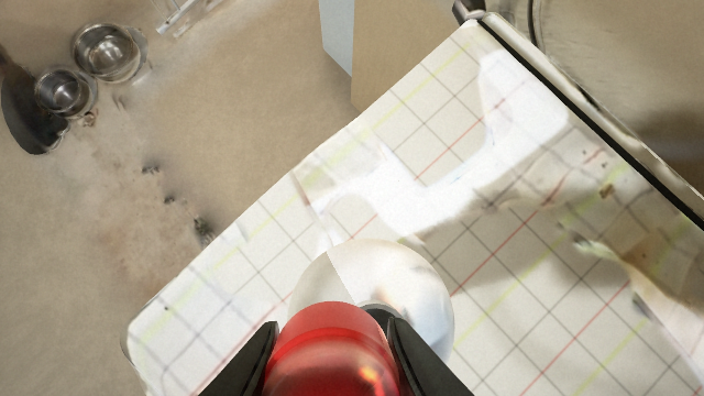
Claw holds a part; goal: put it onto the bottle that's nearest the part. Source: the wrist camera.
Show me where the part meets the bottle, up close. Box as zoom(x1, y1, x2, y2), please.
zoom(210, 126, 480, 396)
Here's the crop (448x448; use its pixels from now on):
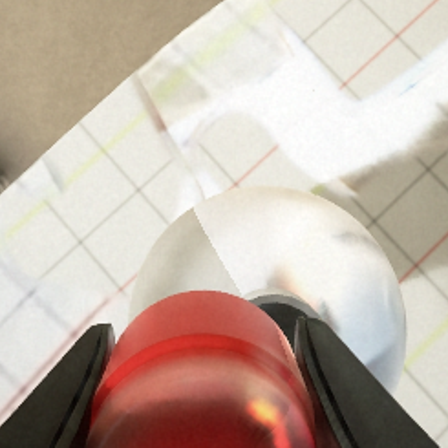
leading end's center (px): (202, 381)
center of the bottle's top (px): (274, 355)
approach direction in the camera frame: [0.01, 0.18, 0.98]
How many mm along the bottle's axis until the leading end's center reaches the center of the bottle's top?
Unclear from nearly end-on: probably 19 to 32 mm. A side view would settle it.
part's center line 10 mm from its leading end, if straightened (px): (197, 398)
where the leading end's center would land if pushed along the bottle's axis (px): (211, 351)
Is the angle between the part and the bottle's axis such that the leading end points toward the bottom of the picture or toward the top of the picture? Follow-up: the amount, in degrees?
10 degrees up
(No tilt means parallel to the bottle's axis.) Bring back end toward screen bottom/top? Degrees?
Toward screen top, 10°
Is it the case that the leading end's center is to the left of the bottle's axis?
yes
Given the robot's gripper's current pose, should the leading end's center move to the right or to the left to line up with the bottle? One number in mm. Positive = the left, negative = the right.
-12
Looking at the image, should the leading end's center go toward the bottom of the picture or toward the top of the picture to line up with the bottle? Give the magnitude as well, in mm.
1 mm down
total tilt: 10 degrees
